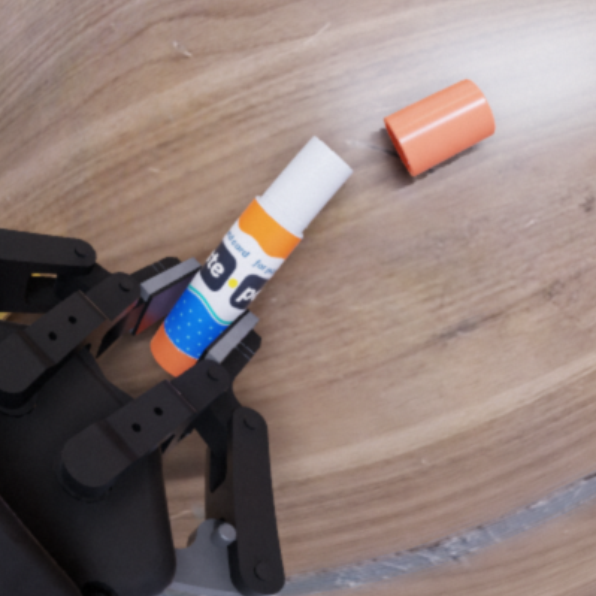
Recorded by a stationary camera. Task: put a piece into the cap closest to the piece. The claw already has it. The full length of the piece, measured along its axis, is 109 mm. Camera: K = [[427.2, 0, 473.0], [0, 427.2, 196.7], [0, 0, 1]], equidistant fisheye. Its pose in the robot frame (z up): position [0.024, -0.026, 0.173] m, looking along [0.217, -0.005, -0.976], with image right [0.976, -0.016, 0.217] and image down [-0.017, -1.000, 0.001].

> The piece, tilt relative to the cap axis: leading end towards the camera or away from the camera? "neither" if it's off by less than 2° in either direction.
Away
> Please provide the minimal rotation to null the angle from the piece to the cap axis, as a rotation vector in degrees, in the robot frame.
[1, -3, -21]
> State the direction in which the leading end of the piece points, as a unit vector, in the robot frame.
[0.67, 0.74, -0.05]
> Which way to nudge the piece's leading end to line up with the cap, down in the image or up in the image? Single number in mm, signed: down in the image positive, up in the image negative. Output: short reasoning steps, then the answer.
Leading end at [333, 153], cap at [398, 147]
Gap along the axis ≈ 22.8 mm
Pushed straight in, it lands at [386, 126]
Its miss has a component of 24.7 px up in the image
Scale that way ≈ 2.61 px/mm
Offset = 24.7 / 2.61 = 9.5 mm
=> 9.5
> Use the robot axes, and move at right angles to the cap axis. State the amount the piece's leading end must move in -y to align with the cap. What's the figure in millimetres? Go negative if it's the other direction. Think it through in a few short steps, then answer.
Move down in the image ≈ 9.4 mm, along [0.46, -0.88, -0.11]
Move away from the camera ≈ -3.5 mm, along [-0.05, 0.10, -0.99]
y: 9.4 × -0.88 + -3.5 × 0.1 = -8.6 mm
=> 8.6
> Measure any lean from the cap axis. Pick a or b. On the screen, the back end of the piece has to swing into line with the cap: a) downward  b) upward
b
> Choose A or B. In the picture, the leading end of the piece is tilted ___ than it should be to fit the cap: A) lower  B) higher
B
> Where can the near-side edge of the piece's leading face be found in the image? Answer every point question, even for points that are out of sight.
[333, 151]
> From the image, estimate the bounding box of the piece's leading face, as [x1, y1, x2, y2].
[314, 135, 353, 171]
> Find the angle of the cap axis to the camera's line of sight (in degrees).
85°
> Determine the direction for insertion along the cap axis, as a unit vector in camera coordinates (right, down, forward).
[0.86, -0.47, 0.19]
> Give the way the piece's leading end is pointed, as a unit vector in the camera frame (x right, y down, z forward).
[0.63, -0.75, 0.19]
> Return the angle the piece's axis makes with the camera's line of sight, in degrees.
87°
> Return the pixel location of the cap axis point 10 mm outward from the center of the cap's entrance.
[374, 160]
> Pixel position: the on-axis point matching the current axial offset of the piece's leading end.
[344, 176]
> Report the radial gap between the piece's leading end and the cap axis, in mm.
10.0 mm
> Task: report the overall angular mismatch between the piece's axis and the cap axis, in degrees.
21°
